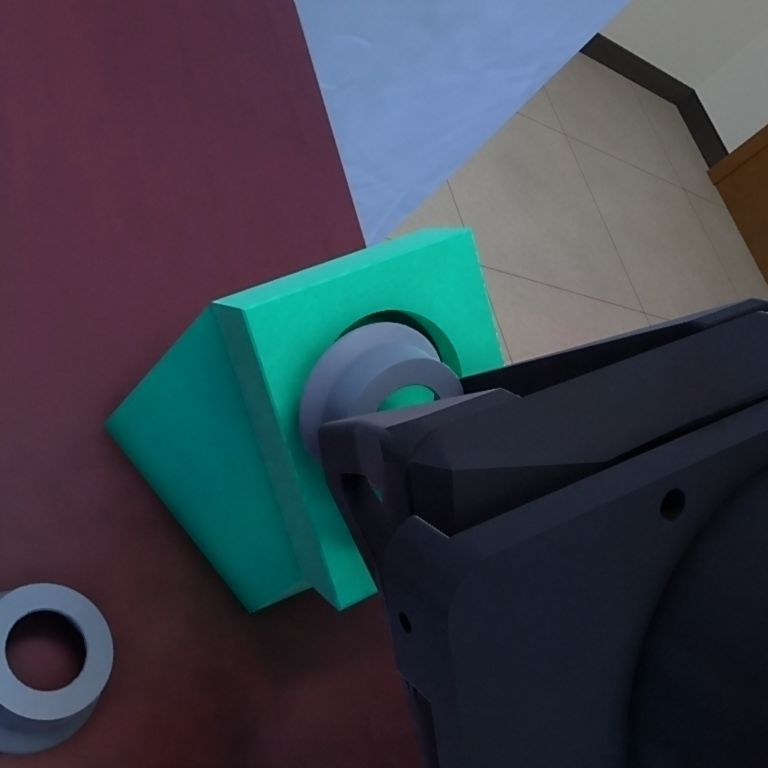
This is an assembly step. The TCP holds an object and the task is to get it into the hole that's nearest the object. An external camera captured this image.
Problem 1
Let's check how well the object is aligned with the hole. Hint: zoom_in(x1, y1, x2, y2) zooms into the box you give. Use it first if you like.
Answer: zoom_in(140, 250, 520, 630)
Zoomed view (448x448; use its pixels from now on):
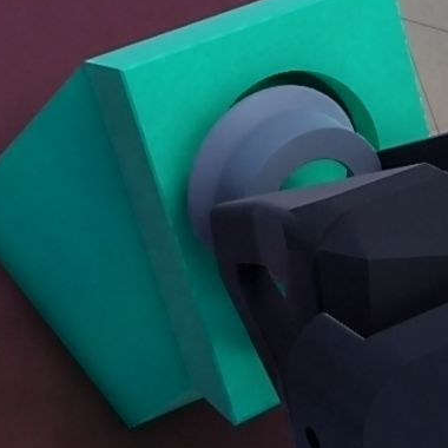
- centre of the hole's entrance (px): (297,166)
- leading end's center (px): (274,179)
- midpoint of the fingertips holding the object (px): (297,212)
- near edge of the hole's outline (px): (213,136)
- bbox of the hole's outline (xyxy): [207, 70, 380, 259]
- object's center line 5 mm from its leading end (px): (287,188)
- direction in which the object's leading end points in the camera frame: [-0.51, -0.33, 0.80]
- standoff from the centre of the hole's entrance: 6.3 mm
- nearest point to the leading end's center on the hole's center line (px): (311,171)
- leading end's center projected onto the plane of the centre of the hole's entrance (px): (261,174)
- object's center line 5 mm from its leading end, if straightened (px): (285,183)

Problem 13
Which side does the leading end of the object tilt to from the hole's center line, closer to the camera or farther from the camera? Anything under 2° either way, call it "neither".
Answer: closer

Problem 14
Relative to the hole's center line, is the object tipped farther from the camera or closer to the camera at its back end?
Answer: farther

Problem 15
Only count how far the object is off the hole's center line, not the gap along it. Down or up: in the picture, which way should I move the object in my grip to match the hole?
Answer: up

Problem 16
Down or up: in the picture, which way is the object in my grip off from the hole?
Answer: down

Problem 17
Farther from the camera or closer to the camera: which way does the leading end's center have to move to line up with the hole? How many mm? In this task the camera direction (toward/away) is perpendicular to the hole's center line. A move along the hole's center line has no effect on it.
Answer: farther, 7.0 mm

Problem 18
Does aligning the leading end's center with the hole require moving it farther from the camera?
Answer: yes
